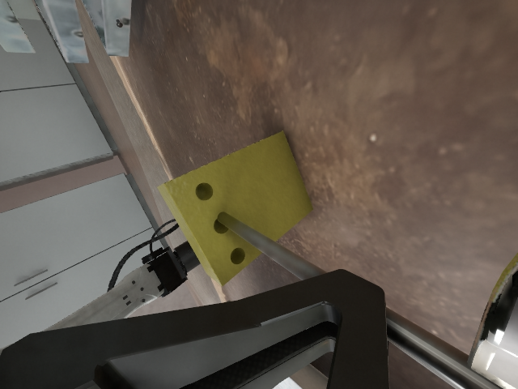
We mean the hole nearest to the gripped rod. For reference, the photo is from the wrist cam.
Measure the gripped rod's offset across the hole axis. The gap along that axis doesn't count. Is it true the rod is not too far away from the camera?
Yes
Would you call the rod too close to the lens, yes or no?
Yes
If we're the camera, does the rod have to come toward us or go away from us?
away from us
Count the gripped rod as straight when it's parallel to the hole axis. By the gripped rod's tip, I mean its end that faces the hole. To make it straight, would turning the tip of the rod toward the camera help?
No
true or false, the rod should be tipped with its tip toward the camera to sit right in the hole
false
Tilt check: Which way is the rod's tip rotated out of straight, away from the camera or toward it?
The tip is rotated 6° toward the camera.
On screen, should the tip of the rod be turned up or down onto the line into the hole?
down
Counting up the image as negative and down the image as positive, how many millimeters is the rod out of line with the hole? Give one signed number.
-5.6 mm
